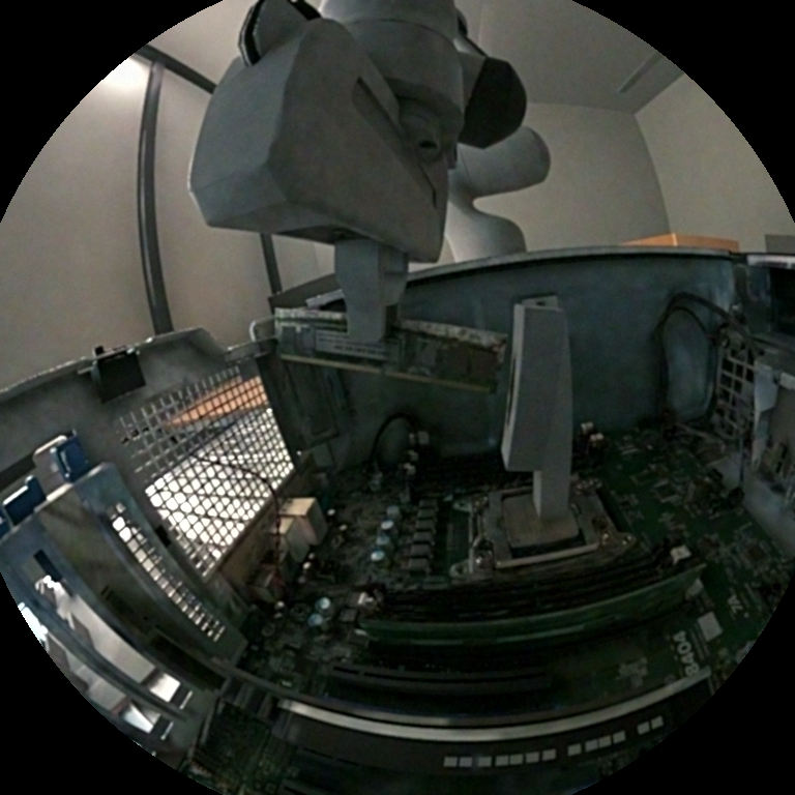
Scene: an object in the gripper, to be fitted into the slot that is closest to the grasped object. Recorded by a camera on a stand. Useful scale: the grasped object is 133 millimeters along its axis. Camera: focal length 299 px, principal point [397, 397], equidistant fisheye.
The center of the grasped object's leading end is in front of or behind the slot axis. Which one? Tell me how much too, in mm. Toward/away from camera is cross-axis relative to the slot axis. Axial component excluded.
Hard to tell from this view: somewhere between 4 mm behind and 15 mm behind. I'd look again from closer, or from another side.
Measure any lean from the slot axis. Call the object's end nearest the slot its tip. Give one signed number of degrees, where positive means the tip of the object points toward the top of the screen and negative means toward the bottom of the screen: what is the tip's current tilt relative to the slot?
-8
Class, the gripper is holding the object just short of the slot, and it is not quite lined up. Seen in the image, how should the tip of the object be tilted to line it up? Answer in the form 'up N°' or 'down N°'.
up 8°
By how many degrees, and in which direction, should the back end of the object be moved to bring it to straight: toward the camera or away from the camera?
4°, toward the camera
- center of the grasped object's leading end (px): [501, 365]
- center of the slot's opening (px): [511, 393]
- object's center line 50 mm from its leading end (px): [405, 349]
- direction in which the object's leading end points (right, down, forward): [0.95, 0.18, -0.24]
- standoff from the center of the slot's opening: 4 mm
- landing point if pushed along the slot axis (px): [509, 365]
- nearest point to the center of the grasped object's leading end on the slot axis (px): [503, 393]
